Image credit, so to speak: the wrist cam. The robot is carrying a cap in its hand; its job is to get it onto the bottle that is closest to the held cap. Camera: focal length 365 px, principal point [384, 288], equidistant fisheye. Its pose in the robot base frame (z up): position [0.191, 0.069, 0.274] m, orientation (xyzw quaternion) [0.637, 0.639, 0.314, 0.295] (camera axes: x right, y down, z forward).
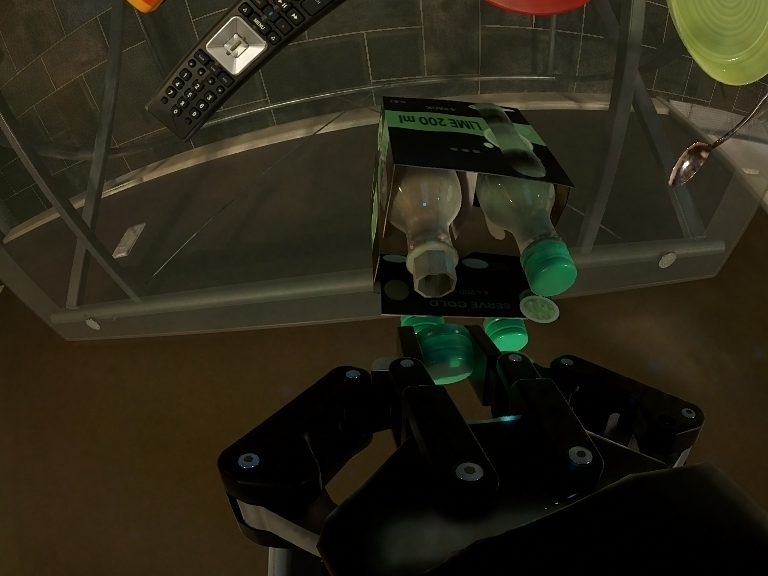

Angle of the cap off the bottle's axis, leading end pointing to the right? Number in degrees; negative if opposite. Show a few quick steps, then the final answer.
Leading end at [441, 338]
10 mm back along its center line: [443, 358]
If it were straight, that would be at [443, 358]
The difference has a component of 0.0 px to the right
At about 2.36 px/mm, that's 0.0 / 2.36 = 0.0 mm
Its rear end leans asin(0.0 / 10) = 0° that way
Answer: 0

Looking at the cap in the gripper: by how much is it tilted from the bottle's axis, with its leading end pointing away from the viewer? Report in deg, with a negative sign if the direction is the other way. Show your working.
If it were straight, the cap would be seen about 60° from end-on
It's seen about 60° from end-on
Its rear end leans 60 - 60 = 0°
Answer: 0

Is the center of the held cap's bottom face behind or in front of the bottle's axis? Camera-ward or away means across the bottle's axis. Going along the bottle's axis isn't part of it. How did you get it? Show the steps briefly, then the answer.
Leading end at [441, 338], bottle at [435, 284]
Gap along the axis ≈ 26.8 mm
Pushed straight on, it lands at [434, 290]
Its miss has a component of 5.6 px away from the viewer
Scale that way ≈ 1.3 px/mm
Offset = 5.6 / 1.3 = 4.3 mm
Answer: Behind

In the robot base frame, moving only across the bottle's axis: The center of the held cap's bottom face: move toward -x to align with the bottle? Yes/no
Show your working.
Move to the right ≈ 0.8 mm, along [-0.21, 0.98, 0.00]
Move away from the viewer ≈ -4.3 mm, along [0.98, 0.21, 0.00]
x: 0.8 × -0.21 + -4.3 × 0.98 = -4.4 mm
Answer: Yes

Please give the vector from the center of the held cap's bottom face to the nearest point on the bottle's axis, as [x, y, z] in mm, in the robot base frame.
[-4.4, -0.1, 0.0]

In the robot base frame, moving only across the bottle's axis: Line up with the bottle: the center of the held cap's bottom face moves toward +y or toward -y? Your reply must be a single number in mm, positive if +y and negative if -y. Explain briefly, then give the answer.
Move to the right ≈ 0.8 mm, along [-0.21, 0.98, 0.00]
Move away from the viewer ≈ -4.3 mm, along [0.98, 0.21, 0.00]
y: 0.8 × 0.98 + -4.3 × 0.21 = -0.1 mm
Answer: -0.1

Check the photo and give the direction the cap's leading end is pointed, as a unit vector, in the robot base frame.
[-0.01, 0.00, -1.00]
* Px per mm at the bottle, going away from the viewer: 1.3
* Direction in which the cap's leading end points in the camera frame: [-0.03, -0.79, 0.62]
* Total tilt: 1°
